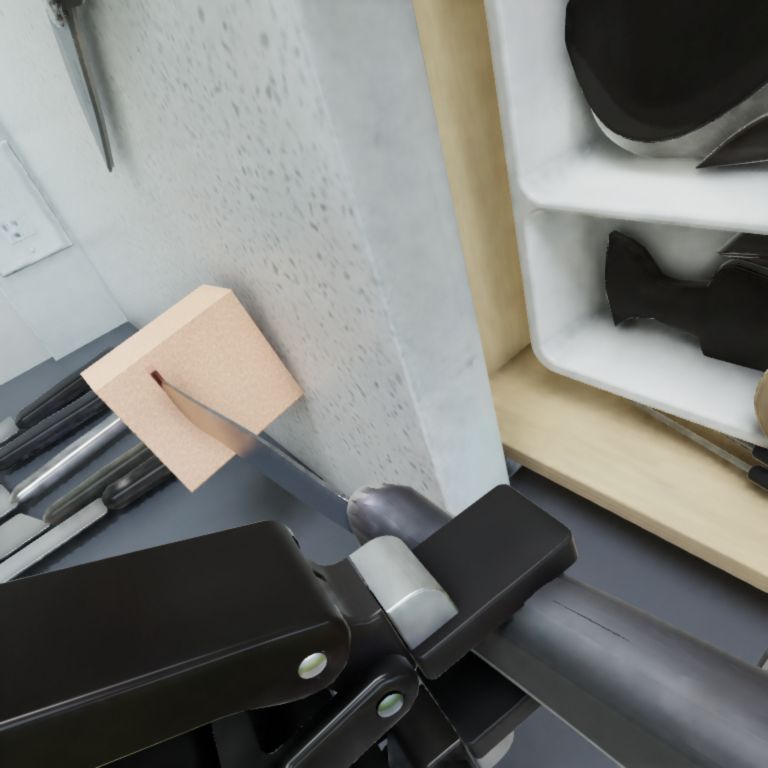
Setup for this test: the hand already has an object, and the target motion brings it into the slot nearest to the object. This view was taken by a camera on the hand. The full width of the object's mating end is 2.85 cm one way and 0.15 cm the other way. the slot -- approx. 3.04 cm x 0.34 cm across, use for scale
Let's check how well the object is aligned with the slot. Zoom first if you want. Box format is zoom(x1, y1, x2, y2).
zoom(110, 330, 250, 470)
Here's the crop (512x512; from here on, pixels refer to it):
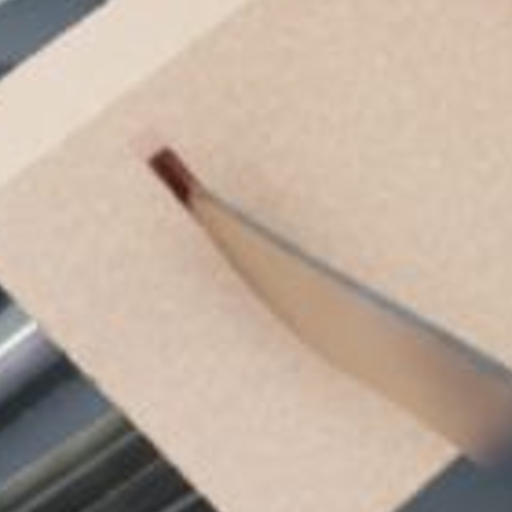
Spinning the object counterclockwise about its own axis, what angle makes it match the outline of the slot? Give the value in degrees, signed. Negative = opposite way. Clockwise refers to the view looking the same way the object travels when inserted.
3
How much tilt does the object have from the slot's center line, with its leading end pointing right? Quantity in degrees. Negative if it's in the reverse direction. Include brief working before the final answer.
Leading end at (223, 248)
50 mm back along its center line: (371, 343)
If it were straight, that would be at (343, 345)
The difference has a component of 27.7 px right
At about 8.85 px/mm, that's 27.7 / 8.85 = 3.1 mm
Its tail end leans asin(3.1 / 50) = 4° that way, so its leading end points left
=> -4
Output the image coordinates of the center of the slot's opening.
(230, 238)
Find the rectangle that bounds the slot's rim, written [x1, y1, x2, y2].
[144, 145, 310, 327]
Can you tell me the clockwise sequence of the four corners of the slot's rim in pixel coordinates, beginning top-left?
(144, 161), (166, 145), (310, 311), (290, 327)
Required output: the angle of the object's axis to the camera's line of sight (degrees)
23°
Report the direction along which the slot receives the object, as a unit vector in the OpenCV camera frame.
[-0.58, -0.20, 0.79]
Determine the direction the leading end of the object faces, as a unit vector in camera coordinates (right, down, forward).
[-0.63, -0.20, 0.75]
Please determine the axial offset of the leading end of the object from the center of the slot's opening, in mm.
0.3 mm
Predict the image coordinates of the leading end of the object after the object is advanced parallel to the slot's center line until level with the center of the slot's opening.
(223, 248)
